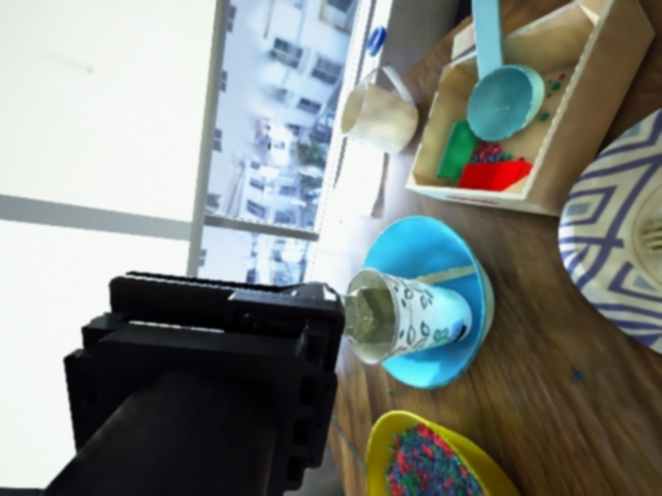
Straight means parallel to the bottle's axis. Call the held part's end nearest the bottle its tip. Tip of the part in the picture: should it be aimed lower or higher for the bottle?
lower
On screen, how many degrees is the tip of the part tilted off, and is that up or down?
9°, up
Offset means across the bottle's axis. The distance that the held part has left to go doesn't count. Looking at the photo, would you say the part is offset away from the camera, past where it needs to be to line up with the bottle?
No
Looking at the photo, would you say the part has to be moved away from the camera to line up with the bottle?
Yes
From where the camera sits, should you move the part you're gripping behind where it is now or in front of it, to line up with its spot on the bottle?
Behind
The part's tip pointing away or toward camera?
away
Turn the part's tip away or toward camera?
toward
